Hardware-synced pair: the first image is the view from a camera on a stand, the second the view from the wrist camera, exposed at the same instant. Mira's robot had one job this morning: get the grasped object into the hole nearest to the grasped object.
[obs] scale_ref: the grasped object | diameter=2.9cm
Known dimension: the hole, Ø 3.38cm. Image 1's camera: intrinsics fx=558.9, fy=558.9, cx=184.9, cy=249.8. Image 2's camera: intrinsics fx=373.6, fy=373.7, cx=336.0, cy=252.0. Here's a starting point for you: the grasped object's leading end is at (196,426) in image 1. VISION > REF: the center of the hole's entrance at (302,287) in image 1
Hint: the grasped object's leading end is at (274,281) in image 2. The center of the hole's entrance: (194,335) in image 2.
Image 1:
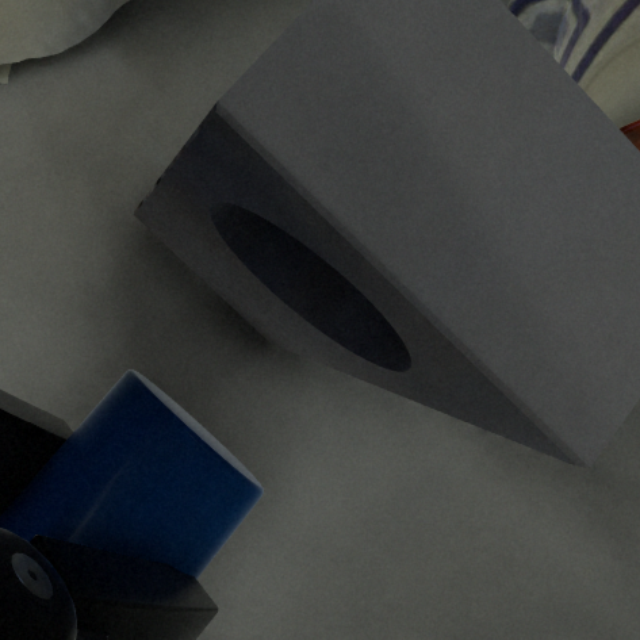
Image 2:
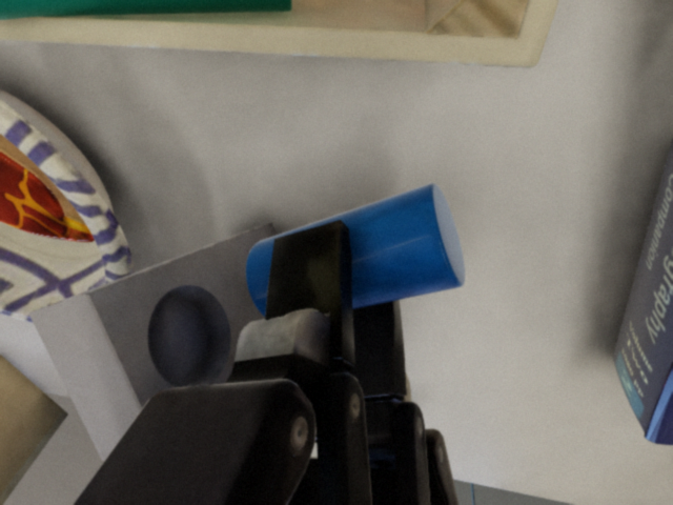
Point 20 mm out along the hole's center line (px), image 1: (205,399)
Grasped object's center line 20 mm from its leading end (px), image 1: (113,526)
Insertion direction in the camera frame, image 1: [0.67, -0.73, 0.14]
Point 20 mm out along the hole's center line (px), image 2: (241,325)
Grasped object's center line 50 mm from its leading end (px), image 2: (414,243)
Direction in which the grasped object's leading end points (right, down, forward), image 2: [-0.86, 0.25, 0.44]
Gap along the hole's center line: 24.7 mm
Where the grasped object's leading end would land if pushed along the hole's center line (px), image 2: (220,295)
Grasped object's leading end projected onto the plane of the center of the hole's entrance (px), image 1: (293,313)
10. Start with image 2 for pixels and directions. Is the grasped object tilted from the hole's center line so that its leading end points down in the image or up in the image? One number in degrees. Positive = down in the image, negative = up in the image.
0
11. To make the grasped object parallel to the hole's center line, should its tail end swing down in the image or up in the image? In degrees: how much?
0°
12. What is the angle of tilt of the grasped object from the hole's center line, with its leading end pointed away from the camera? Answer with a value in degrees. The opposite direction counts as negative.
+1
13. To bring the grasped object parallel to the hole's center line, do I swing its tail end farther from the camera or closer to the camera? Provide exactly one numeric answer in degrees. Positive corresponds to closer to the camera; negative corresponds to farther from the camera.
-1
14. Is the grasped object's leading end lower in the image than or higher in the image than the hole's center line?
Higher
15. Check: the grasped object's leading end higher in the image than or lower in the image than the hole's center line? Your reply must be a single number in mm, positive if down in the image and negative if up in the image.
-11.5
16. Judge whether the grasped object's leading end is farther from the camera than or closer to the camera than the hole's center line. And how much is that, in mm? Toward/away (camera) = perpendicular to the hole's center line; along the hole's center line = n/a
Farther, 15.4 mm
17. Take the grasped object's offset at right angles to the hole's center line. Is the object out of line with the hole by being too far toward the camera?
No
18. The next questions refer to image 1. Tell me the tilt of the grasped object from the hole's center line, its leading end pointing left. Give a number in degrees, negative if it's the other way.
+1
